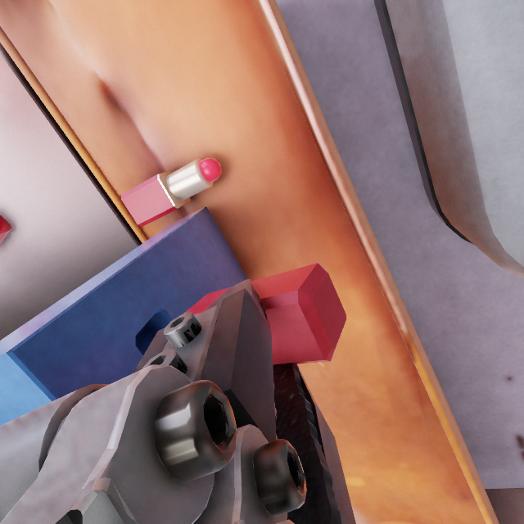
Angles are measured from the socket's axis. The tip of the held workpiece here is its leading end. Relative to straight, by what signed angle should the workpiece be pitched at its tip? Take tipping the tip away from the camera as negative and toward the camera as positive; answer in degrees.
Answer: +12°

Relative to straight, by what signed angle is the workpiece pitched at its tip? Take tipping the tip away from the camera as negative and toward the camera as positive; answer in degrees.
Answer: -12°

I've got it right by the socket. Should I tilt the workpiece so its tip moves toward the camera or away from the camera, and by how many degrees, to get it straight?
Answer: Tip toward the camera, 12°

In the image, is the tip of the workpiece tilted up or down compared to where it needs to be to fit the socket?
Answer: up

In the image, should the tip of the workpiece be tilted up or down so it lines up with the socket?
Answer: down

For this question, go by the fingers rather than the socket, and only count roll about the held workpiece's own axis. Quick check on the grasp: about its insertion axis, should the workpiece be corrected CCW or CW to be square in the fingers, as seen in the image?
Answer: CCW

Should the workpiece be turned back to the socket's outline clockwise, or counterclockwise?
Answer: counterclockwise

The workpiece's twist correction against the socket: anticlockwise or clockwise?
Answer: The twist correction is anticlockwise.
